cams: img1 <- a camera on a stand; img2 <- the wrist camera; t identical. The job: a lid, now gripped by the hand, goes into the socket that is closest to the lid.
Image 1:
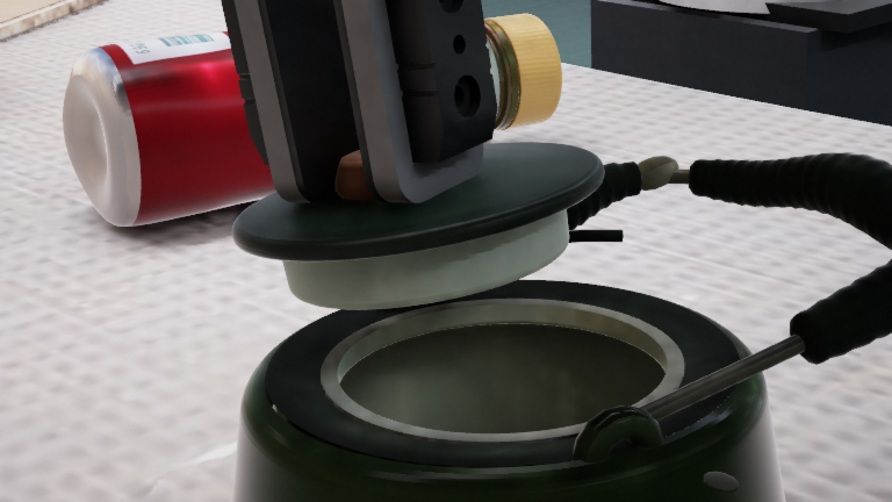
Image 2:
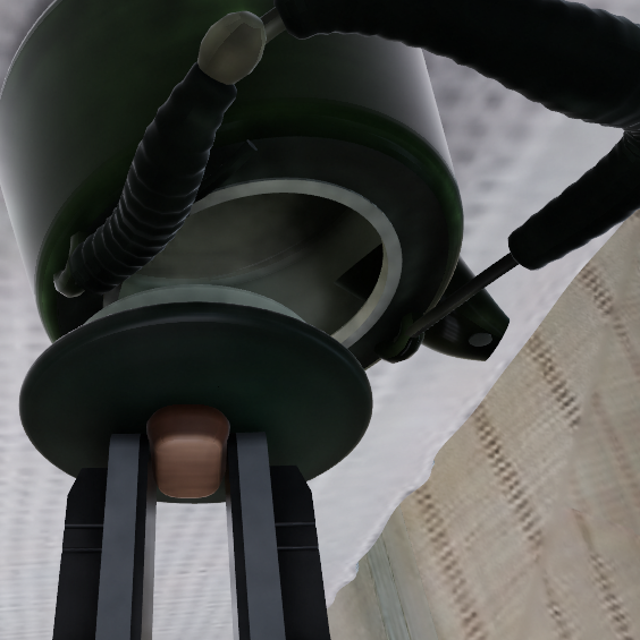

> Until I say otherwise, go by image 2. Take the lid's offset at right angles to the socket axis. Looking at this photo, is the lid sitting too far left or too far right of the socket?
It's sitting too far left.

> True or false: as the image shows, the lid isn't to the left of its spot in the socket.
False

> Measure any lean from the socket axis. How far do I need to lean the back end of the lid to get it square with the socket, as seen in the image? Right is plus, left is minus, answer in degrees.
9°

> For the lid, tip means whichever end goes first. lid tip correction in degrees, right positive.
-9

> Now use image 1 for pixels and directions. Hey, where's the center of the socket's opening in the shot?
(501, 361)

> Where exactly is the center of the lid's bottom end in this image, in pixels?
(430, 265)

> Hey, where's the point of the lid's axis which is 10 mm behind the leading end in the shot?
(419, 207)

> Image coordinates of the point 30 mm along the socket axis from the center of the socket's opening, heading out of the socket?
(495, 185)

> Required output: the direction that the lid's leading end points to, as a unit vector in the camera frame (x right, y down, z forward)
[0.17, 0.95, 0.25]

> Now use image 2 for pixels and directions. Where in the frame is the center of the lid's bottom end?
(194, 366)

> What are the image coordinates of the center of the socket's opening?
(253, 301)

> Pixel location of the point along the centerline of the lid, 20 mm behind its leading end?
(195, 460)

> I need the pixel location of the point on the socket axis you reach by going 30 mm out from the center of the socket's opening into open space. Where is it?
(288, 427)

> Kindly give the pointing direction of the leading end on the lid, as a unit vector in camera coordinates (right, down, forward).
[0.01, -0.81, 0.59]

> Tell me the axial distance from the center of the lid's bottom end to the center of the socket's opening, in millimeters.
14.1 mm

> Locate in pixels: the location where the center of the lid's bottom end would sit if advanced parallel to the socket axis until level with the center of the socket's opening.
(183, 310)

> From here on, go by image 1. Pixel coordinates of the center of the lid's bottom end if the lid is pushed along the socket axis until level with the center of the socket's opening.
(433, 344)

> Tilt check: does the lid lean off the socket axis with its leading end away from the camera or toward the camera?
toward

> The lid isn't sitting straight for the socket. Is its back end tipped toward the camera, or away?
Away
